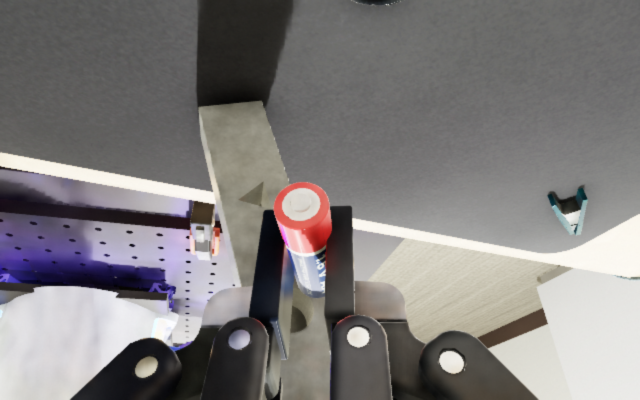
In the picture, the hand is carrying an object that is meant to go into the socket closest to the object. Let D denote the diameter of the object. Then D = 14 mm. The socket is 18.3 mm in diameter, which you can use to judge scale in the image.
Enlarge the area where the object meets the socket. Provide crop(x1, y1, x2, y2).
crop(230, 170, 410, 350)
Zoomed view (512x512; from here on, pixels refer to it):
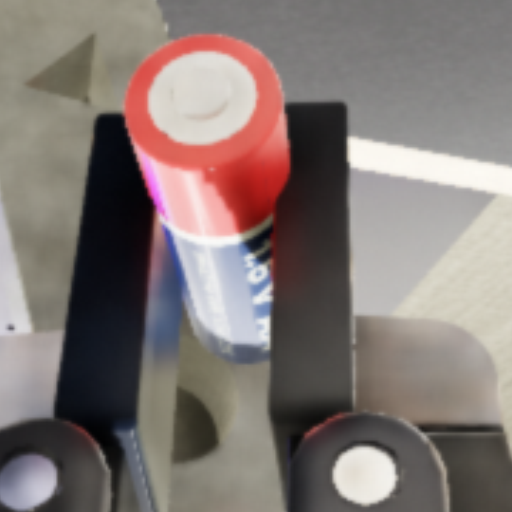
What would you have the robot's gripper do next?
Tilt the object's tail end 12.8° to the right and 6.1° further from the camera, pivoting on its leading end. Shift the object 0.54 cm to the left and 0.35 cm nearer to the camera. Then push it straight in.
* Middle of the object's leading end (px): (248, 311)
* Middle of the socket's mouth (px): (172, 396)
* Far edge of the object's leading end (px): (265, 259)
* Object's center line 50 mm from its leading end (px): (201, 94)
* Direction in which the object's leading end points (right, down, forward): [0.08, 0.53, 0.84]
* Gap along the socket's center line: 2.65 cm
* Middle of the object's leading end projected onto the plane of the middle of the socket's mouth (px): (217, 387)
